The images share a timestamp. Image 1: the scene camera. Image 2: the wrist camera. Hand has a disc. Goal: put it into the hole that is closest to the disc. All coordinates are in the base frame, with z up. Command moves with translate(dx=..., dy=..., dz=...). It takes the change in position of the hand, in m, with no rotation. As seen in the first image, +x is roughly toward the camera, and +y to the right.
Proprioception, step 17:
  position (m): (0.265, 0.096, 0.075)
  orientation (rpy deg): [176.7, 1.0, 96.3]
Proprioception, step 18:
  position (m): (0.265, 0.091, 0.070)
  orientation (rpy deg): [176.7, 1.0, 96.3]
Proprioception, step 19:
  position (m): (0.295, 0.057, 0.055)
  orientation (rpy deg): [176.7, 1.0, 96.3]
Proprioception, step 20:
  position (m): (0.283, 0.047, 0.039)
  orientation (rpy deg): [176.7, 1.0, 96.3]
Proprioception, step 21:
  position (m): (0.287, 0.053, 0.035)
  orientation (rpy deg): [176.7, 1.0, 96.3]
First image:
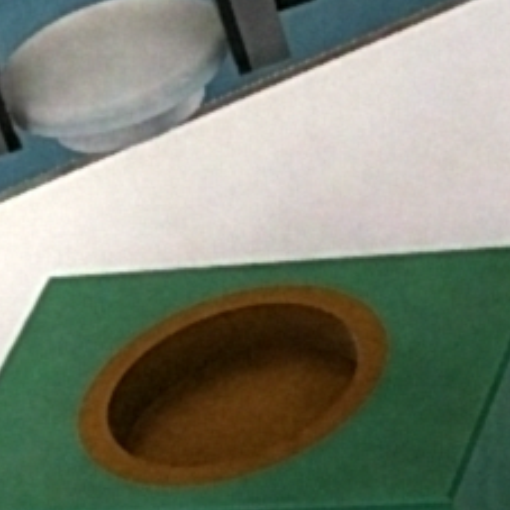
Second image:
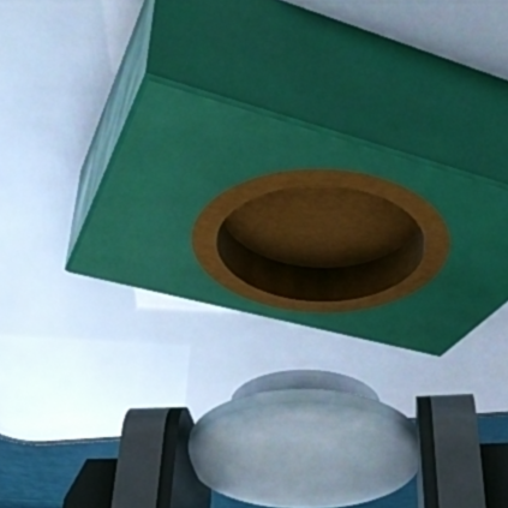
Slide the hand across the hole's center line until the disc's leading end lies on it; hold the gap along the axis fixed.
translate(dx=0.014, dy=0.002, dz=0.000)

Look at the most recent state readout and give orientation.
[176.7, 1.0, 96.3]
